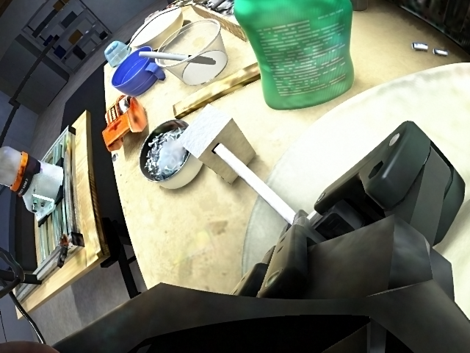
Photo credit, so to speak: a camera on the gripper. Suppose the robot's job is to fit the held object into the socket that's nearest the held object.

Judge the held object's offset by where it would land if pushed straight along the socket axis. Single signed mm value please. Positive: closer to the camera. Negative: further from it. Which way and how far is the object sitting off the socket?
8
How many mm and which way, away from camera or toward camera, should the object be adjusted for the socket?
8 mm away from the camera.
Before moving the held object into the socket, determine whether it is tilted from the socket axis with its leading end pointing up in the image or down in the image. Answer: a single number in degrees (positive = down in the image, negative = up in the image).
-6
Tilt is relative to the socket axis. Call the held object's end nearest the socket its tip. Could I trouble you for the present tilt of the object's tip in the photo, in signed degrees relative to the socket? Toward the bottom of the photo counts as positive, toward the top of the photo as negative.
-6°
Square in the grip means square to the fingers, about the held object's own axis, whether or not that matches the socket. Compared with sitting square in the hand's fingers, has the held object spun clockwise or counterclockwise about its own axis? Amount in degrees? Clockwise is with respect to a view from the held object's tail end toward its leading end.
Can't tell exactly from this view: somewhere between 44° clockwise and 5° clockwise. A closer look or another angle would help.
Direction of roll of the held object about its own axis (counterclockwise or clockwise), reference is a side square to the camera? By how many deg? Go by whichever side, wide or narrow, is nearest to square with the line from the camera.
Hard to tell from this view: probably between 29° clockwise and 10° counterclockwise. A closer look or another angle would help.
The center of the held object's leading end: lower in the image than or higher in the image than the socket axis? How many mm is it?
1 mm higher
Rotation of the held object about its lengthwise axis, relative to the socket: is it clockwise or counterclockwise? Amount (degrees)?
Unclear from this view: probably between 9° clockwise and 30° counterclockwise. A closer look or another angle would help.
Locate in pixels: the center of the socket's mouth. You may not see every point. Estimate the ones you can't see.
(216, 148)
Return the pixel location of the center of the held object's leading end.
(218, 148)
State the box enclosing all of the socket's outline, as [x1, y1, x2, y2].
[211, 142, 221, 154]
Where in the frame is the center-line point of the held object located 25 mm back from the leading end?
(237, 165)
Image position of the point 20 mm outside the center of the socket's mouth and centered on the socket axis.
(231, 159)
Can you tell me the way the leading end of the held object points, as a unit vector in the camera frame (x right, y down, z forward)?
[-0.63, -0.62, 0.47]
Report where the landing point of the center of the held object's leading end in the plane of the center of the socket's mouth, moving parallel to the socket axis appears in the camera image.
(213, 144)
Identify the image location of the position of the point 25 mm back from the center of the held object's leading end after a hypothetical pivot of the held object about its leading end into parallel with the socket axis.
(239, 163)
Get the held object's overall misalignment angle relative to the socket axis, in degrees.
6
